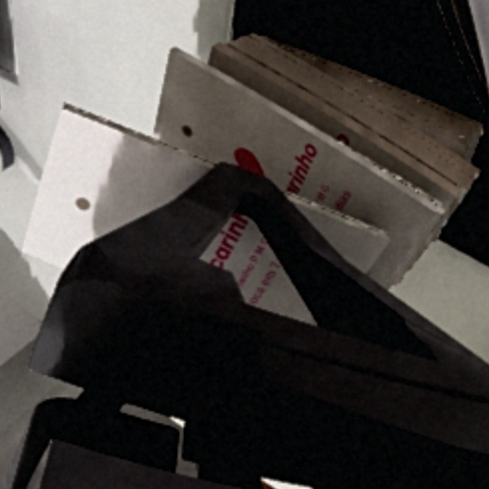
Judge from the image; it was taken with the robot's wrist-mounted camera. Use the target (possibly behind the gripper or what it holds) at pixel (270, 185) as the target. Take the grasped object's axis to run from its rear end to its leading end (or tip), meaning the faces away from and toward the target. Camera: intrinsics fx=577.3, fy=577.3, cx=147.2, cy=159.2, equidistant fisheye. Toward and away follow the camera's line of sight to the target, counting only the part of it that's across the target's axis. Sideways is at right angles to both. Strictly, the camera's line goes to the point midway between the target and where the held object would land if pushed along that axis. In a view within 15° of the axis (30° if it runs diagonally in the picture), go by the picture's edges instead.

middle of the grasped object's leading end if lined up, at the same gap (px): [210, 243]
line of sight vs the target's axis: 44 degrees
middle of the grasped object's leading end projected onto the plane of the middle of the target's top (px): [258, 185]
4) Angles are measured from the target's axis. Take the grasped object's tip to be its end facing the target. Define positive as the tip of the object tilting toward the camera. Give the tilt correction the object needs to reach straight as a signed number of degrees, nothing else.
21
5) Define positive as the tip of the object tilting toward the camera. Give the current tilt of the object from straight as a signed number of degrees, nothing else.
-21
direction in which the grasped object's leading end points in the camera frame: [0.19, -0.47, 0.86]
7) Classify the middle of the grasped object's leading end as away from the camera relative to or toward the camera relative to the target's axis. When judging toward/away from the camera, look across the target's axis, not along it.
away
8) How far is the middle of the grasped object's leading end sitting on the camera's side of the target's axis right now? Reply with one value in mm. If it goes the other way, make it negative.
-3.7
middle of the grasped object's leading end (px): [197, 241]
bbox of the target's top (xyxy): [145, 47, 437, 316]
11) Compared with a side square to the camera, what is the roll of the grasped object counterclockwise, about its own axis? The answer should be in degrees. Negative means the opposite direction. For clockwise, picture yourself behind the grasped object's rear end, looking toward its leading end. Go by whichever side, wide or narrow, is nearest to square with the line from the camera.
-13
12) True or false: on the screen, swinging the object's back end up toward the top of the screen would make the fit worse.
False
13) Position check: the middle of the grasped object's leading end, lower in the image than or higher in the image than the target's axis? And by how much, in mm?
higher, 2.7 mm
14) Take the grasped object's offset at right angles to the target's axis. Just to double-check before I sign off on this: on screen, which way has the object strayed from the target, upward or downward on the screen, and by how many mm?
Upward, 2.7 mm
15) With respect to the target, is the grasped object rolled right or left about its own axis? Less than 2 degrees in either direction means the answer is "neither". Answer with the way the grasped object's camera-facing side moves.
right
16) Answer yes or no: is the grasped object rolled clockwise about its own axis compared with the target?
yes
